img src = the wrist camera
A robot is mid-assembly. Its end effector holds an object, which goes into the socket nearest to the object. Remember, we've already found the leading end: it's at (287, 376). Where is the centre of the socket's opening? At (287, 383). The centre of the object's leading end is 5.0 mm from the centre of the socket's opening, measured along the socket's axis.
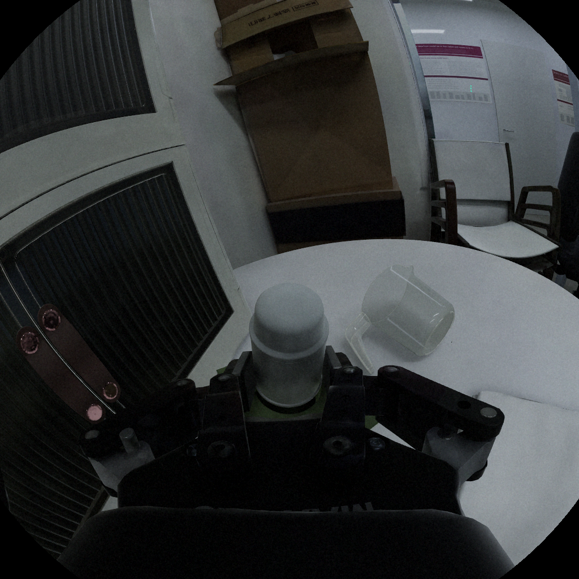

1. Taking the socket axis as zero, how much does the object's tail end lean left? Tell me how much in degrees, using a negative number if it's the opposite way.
3

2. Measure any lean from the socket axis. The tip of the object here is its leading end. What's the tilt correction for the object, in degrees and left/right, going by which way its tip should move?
3° left

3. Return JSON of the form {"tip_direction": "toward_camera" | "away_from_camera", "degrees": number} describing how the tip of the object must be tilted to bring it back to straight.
{"tip_direction": "toward_camera", "degrees": 6}
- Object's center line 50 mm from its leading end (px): (290, 330)
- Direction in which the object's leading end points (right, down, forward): [-0.03, 0.73, 0.69]
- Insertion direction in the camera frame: [-0.09, 0.79, 0.61]
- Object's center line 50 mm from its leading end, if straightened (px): (296, 323)
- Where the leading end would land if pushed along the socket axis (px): (287, 380)
